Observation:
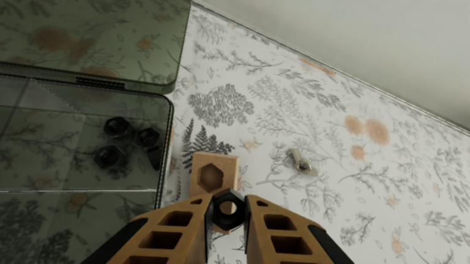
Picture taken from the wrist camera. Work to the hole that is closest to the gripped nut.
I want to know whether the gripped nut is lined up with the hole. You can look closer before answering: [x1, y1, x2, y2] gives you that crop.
[160, 110, 310, 260]
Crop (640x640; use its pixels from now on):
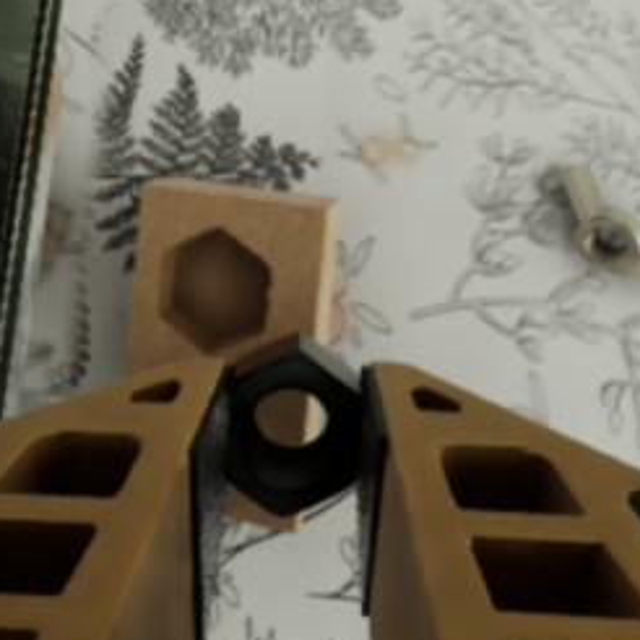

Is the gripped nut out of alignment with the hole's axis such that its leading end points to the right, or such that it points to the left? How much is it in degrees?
12 deg left

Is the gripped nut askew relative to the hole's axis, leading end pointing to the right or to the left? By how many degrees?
12 deg left

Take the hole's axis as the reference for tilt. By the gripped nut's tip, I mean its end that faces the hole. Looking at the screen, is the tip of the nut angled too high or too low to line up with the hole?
Too low

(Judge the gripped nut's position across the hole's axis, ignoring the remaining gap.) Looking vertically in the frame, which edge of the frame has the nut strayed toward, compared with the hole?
The bottom edge

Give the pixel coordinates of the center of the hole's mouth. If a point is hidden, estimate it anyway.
(212,290)

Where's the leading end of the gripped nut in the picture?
(292,404)

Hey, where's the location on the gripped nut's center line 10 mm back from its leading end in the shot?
(289,434)

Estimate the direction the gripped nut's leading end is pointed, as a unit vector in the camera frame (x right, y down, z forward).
[-0.01, 0.09, 1.00]

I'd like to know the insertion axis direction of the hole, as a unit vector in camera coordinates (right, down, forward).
[0.19, 0.01, 0.98]

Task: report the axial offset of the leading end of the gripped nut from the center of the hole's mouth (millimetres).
21.2

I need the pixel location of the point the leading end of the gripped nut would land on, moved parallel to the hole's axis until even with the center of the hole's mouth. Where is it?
(321,349)
